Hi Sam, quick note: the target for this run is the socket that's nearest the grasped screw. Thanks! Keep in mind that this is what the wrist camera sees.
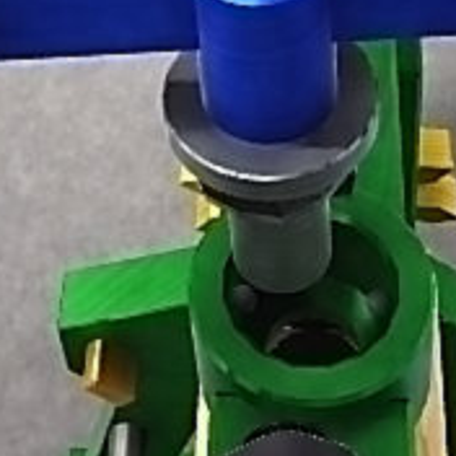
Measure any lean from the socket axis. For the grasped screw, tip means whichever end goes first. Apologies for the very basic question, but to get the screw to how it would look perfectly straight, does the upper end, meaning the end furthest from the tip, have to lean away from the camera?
No

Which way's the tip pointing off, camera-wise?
Toward the camera.

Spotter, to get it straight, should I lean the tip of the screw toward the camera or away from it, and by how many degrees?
Away from the camera, 5°

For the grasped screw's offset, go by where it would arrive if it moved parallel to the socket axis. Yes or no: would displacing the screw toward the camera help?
Yes

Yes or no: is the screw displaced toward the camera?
No

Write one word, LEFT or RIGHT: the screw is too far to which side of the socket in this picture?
LEFT

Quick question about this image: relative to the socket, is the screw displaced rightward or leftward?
It's displaced leftward.
